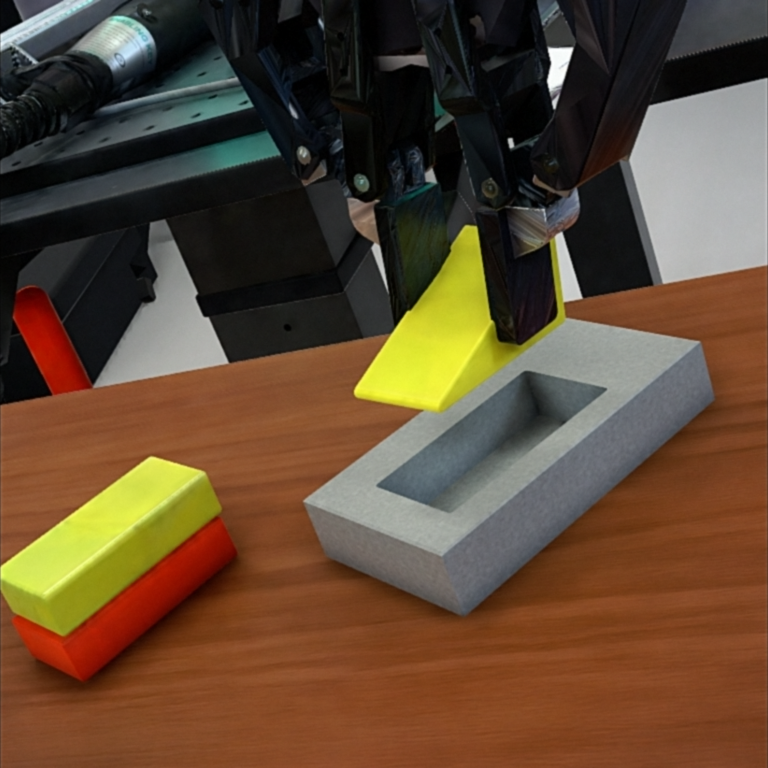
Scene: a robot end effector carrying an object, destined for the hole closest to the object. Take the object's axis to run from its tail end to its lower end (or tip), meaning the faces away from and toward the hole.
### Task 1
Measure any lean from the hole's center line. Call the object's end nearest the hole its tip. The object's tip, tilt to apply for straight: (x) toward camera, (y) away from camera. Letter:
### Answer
y

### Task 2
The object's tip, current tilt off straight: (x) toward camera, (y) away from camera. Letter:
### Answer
x

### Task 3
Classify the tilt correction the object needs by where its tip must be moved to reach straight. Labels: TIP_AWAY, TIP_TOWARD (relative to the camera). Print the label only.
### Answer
TIP_AWAY

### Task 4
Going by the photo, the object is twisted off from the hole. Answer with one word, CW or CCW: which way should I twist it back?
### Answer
CW

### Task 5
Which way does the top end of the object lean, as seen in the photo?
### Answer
Right

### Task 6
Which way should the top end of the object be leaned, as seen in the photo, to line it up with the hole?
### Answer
Left
